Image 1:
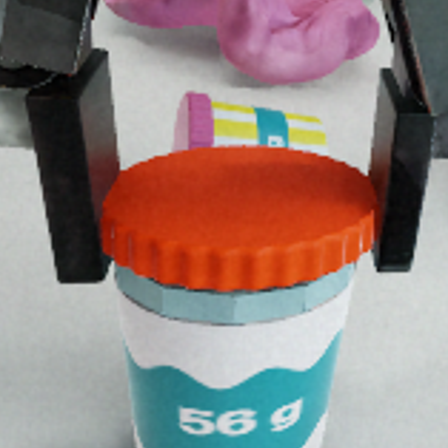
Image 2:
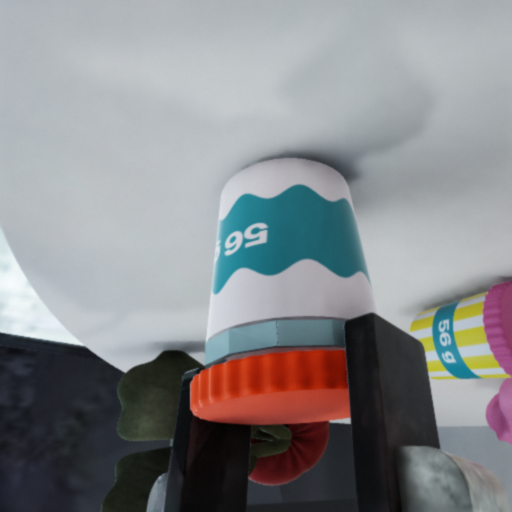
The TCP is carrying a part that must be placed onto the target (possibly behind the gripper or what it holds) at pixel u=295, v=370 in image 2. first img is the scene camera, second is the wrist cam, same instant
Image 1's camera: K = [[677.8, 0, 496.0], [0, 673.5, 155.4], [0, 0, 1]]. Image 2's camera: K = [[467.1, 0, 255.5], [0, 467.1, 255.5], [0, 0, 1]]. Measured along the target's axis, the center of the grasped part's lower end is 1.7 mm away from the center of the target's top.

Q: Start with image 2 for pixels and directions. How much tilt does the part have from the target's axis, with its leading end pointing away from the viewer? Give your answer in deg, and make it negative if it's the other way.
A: 0
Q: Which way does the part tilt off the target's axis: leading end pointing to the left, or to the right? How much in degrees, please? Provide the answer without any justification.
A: 2° left
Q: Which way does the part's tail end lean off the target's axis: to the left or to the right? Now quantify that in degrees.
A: 2° right
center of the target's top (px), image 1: (243, 232)
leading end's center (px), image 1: (248, 224)
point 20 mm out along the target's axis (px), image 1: (247, 138)
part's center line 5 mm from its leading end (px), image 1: (248, 201)
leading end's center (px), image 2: (294, 377)
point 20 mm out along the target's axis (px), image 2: (300, 456)
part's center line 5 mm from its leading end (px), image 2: (296, 397)
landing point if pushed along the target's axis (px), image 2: (294, 370)
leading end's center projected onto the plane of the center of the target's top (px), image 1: (248, 231)
